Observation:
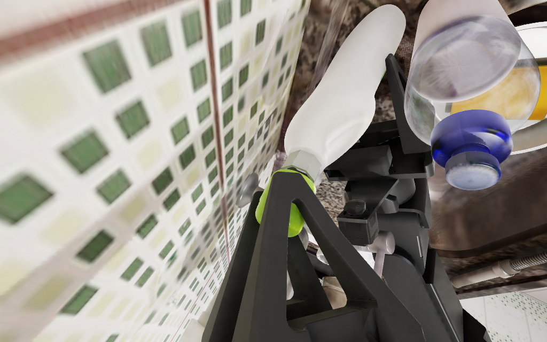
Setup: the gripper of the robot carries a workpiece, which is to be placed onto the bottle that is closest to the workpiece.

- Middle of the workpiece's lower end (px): (293, 184)

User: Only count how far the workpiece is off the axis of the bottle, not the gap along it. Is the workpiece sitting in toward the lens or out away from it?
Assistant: out
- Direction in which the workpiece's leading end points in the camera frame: [0.39, -0.74, 0.56]
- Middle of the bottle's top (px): (296, 178)

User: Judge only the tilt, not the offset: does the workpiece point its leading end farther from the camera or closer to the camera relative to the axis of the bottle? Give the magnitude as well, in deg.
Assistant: 2 degrees closer
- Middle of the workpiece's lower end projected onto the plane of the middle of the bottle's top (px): (295, 180)
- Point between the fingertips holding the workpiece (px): (275, 183)

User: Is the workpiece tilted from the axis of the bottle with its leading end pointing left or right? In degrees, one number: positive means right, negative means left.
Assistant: -3

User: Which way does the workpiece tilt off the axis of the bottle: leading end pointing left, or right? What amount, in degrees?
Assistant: 3 degrees left
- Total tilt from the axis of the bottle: 4 degrees
